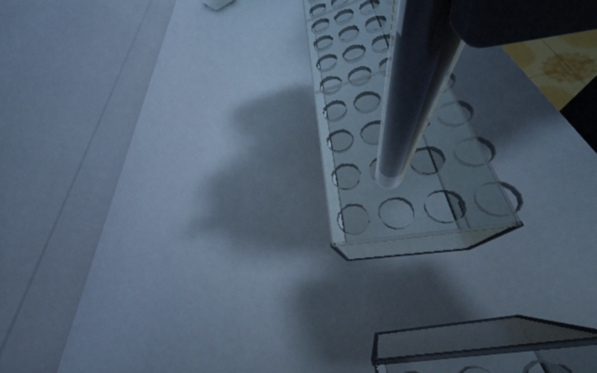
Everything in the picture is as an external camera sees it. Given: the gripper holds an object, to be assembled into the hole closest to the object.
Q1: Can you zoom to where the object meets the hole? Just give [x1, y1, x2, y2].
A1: [310, 90, 450, 230]
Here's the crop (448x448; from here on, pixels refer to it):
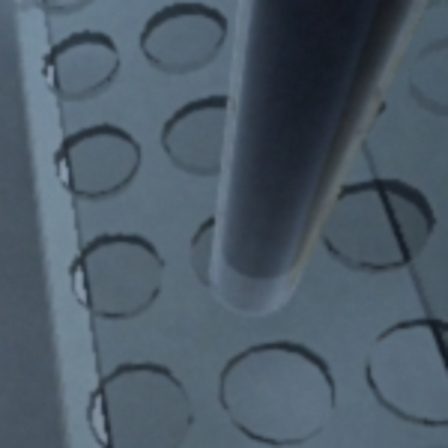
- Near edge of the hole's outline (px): (236, 292)
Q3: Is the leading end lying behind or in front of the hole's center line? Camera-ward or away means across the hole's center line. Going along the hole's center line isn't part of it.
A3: In front
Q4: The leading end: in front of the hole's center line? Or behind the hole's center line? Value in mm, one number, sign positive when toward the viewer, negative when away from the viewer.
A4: +5
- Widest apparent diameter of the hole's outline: 100 px
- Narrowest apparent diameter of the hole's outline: 82 px
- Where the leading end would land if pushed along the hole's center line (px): (251, 285)
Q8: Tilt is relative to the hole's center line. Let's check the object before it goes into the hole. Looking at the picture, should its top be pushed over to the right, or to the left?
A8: Left
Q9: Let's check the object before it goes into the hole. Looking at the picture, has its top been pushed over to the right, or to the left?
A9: Right
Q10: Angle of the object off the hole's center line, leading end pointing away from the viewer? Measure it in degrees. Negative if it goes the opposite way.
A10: +6
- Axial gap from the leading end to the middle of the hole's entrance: 2 mm
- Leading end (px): (251, 278)
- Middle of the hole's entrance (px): (239, 249)
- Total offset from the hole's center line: 5 mm
